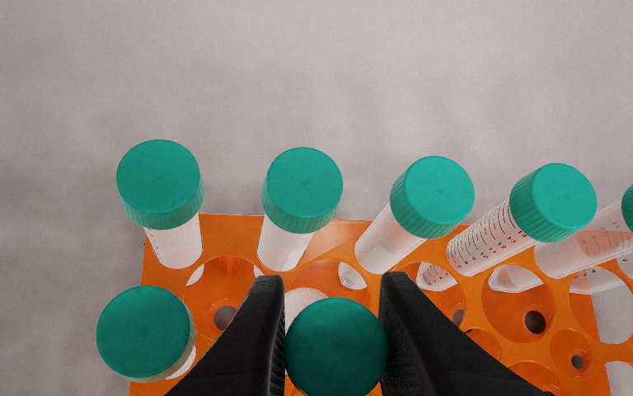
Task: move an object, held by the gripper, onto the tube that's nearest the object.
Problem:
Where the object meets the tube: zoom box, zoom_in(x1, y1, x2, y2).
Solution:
zoom_in(250, 196, 450, 396)
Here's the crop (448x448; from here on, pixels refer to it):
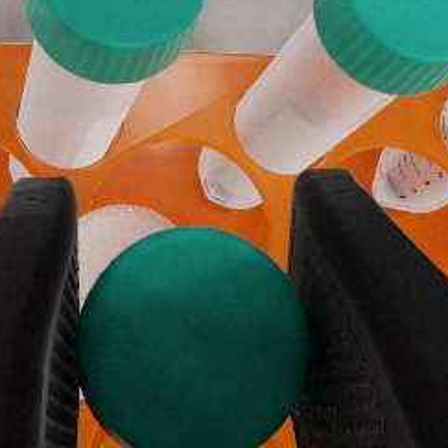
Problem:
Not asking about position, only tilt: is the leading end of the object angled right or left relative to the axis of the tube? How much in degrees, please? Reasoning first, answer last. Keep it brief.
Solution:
Leading end at x=188, y=348
10 mm back along its center line: x=194, y=342
If it were straight, that would be at x=210, y=337
The difference has a component of 16.5 px left
At about 11.36 px/mm, that's 16.5 / 11.36 = 1.5 mm
Its back end leans asin(1.5 / 10) = 9° that way, so its leading end points right
Answer: right, 9°
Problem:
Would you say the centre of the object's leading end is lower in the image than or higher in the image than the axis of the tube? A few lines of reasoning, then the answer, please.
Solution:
Leading end at x=188, y=348, tube at x=124, y=283
Gap along the axis ≈ 10.0 mm
Pushed straight on, it lands at x=169, y=356
Its miss has a component of 72.3 px down in the image
Scale that way ≈ 10.05 px/mm
Offset = 72.3 / 10.05 = 7.2 mm
Answer: lower
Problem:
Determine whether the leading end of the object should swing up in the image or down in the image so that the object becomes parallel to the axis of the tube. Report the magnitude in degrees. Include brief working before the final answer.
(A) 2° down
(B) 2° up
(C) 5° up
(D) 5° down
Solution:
Leading end at x=188, y=348
10 mm back along its center line: x=194, y=342
If it were straight, that would be at x=210, y=337
The difference has a component of 5.4 px down in the image
At about 12.06 px/mm, that's 5.4 / 12.06 = 0.4 mm
Its back end leans asin(0.4 / 10) = 2° that way, so its leading end points up in the image
Answer: A
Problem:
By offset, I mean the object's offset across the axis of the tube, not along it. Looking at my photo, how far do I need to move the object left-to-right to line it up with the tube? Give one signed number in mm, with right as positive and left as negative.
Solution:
-4.6 mm
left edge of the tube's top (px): x=44, y=281
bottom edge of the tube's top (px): x=124, y=367
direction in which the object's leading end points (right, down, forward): [-0.02, 0.32, 0.95]
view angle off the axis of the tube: 11°
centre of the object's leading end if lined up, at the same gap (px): x=139, y=269
